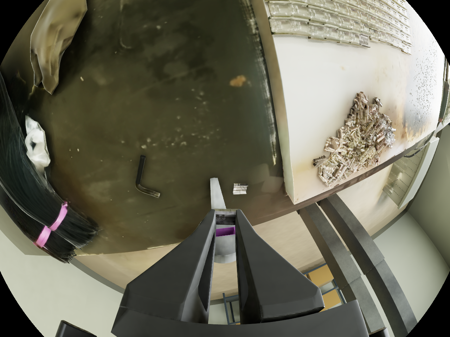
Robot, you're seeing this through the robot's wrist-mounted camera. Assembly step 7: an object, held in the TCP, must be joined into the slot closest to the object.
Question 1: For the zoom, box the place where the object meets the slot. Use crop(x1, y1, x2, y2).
crop(170, 170, 270, 270)
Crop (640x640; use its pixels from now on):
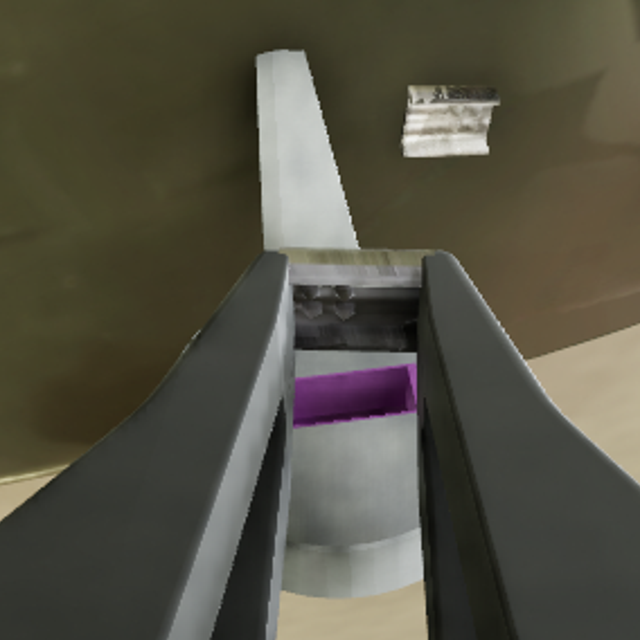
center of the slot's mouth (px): [336, 397]
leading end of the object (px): [356, 339]
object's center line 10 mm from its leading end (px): [356, 283]
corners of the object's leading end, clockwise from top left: [286, 322], [428, 325], [429, 356], [283, 353]
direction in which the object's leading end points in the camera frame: [0.01, 0.79, 0.61]
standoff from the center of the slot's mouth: 11.9 mm
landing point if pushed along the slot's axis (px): [358, 403]
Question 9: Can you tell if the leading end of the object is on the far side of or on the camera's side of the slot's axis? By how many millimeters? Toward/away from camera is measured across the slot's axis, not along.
camera's side, 0.9 mm
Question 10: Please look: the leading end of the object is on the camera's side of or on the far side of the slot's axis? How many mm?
camera's side, 0.9 mm
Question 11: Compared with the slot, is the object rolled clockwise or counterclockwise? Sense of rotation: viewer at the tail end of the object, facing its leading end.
clockwise
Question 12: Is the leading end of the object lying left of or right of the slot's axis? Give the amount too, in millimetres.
right, 2.5 mm
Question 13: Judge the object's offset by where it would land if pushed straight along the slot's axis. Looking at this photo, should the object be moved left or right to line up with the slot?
It should be moved left.
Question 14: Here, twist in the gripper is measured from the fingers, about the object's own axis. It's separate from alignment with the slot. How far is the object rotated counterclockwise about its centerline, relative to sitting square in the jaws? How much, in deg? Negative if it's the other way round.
-1
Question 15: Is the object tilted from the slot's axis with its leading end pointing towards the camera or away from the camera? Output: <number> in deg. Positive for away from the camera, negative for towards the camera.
5
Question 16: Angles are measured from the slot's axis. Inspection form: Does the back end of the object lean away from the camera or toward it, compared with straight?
The back end leans 5° toward the camera.
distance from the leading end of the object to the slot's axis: 2.7 mm
